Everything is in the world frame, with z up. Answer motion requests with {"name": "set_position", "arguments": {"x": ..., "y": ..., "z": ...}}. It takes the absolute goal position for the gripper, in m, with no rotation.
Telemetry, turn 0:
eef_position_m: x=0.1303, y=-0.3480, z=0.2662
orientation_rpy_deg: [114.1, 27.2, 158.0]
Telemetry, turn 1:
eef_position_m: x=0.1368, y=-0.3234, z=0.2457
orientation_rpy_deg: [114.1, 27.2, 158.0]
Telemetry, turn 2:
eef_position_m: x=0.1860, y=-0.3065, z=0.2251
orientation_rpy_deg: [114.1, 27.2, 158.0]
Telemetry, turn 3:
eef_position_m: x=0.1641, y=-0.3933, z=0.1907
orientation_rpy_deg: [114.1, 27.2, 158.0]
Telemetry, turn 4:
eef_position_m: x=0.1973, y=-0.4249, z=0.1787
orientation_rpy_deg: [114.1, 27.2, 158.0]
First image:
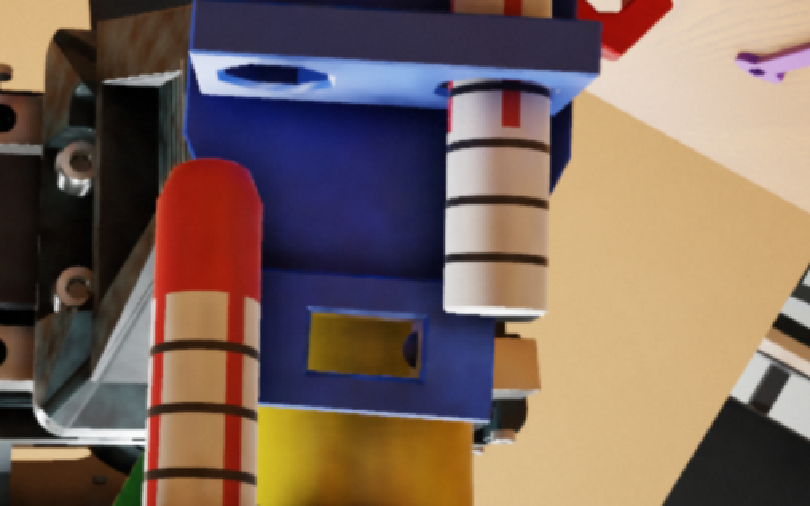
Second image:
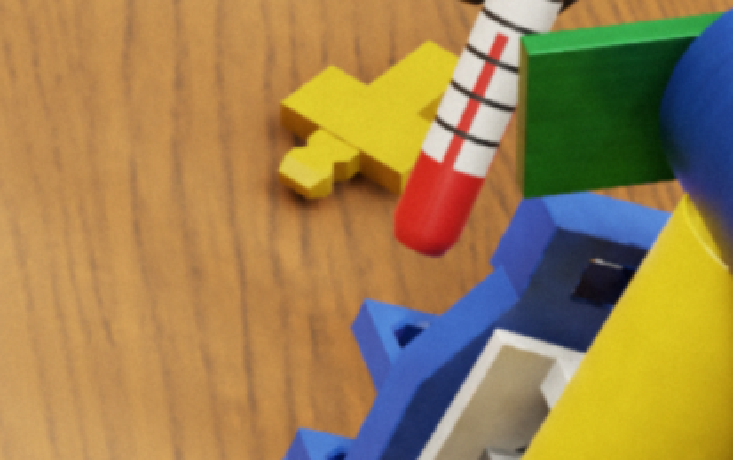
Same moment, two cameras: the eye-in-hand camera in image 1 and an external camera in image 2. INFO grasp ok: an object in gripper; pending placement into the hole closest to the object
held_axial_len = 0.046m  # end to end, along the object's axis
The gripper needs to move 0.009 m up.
{"name": "set_position", "arguments": {"x": 0.1973, "y": -0.4249, "z": 0.1877}}
